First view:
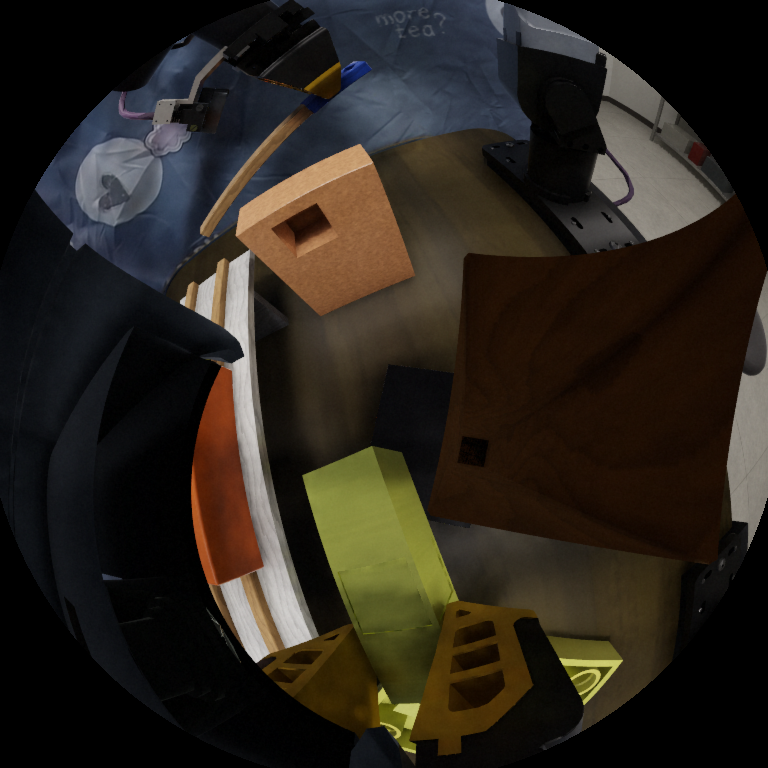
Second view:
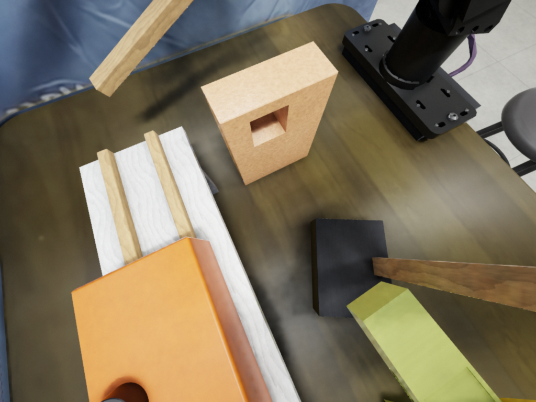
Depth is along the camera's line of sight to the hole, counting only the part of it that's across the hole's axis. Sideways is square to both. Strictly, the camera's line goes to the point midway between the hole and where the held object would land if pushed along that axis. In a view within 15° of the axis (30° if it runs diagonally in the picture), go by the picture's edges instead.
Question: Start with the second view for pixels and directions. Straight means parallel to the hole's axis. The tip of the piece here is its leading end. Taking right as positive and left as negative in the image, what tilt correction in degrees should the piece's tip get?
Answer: 7°
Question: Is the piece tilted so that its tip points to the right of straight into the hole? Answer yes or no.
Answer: no
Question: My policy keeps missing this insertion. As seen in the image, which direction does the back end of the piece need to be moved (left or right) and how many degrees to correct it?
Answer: Left, 7 degrees
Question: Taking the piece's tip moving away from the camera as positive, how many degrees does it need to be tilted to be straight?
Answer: -3°
